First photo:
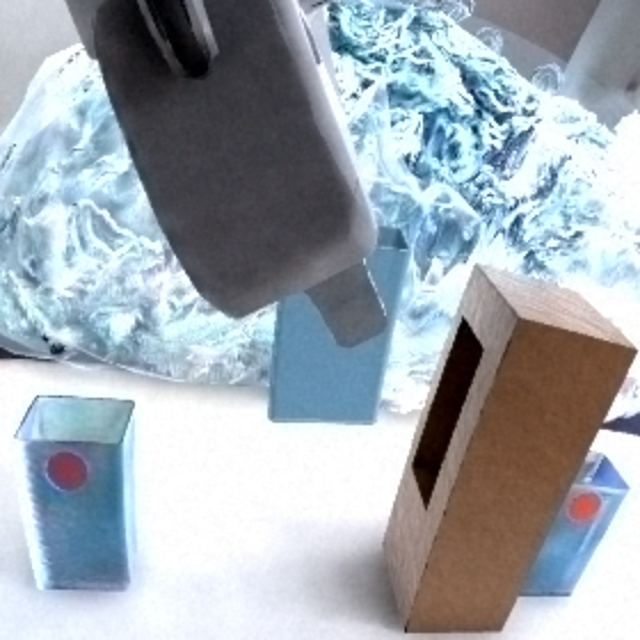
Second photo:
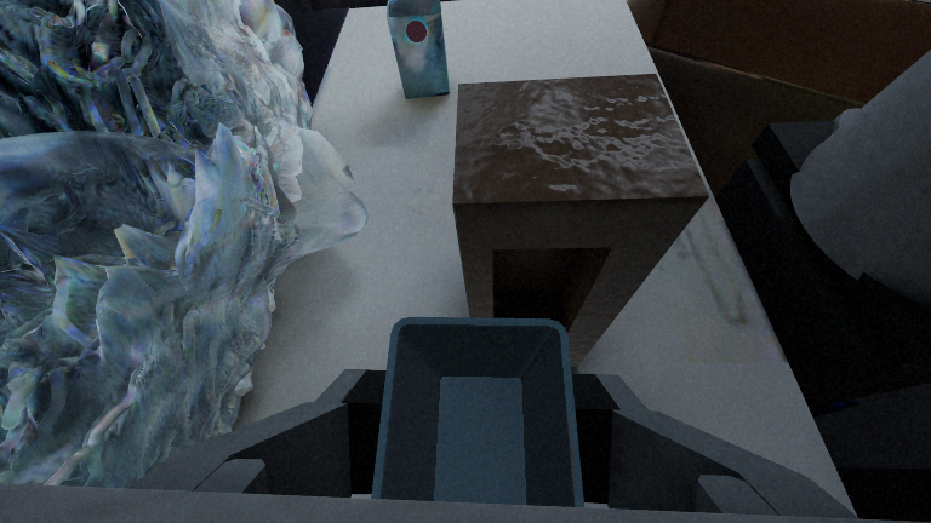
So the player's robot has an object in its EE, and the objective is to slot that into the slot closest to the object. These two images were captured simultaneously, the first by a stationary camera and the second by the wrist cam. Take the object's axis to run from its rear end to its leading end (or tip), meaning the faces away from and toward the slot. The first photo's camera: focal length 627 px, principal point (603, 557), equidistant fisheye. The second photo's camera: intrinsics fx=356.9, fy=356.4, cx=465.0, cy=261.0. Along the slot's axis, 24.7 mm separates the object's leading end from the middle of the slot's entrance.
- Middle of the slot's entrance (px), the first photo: (442, 414)
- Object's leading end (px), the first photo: (388, 327)
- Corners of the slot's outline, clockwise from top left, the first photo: (463, 314), (484, 349), (426, 513), (411, 466)
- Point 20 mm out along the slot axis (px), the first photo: (391, 407)
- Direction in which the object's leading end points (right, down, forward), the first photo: [0.86, -0.02, 0.51]
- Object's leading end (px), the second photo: (480, 354)
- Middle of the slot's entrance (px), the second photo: (538, 302)
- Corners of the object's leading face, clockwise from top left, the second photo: (394, 316), (564, 318), (523, 374), (438, 372)
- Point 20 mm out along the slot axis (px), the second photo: (543, 360)
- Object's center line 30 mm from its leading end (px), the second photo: (478, 491)
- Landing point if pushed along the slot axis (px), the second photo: (480, 271)
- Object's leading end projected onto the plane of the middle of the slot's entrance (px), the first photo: (450, 338)
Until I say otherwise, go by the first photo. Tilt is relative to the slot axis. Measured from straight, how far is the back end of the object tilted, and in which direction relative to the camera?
3.1°, away from the camera
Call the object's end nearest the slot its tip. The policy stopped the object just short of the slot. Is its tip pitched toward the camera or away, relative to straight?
Its tip is pitched toward the camera.
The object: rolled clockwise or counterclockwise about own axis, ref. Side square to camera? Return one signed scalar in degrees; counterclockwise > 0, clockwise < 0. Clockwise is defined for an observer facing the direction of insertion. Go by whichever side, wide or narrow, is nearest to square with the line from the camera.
-23.2
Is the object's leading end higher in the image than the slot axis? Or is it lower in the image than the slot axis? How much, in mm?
Higher, 28.6 mm
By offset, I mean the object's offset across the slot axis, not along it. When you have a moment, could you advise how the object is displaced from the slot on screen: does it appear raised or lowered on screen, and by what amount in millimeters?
Raised, 28.6 mm
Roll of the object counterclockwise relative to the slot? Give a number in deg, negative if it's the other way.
-1.4
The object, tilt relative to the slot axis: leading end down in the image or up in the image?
Up
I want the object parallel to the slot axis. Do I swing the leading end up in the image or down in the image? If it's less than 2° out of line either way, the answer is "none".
Down
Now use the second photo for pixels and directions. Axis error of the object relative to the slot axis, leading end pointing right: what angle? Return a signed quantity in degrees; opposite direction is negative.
1.2
